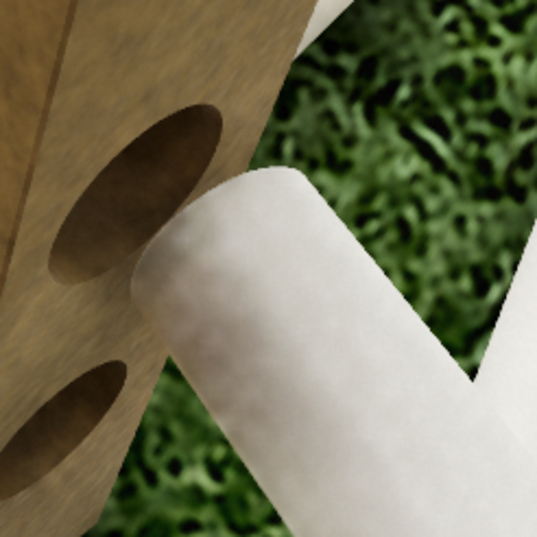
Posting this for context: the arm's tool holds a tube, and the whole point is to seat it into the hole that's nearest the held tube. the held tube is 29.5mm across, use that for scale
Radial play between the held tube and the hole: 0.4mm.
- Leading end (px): x=219, y=240
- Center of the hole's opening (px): x=137, y=196
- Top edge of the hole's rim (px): x=219, y=110
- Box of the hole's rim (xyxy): [48, 103, 222, 285]
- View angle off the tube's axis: 65 deg
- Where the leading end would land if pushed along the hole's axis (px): x=190, y=212
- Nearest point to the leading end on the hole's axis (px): x=169, y=226
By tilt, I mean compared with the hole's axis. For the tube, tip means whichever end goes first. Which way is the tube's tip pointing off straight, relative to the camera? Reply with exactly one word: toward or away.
away
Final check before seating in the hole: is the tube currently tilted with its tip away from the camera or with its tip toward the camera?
It is tilted with its tip 9° away from the camera.
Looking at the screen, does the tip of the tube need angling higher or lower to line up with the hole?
Lower
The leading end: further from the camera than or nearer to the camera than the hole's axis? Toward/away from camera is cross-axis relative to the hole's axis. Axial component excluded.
Further
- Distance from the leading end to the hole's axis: 20.3 mm
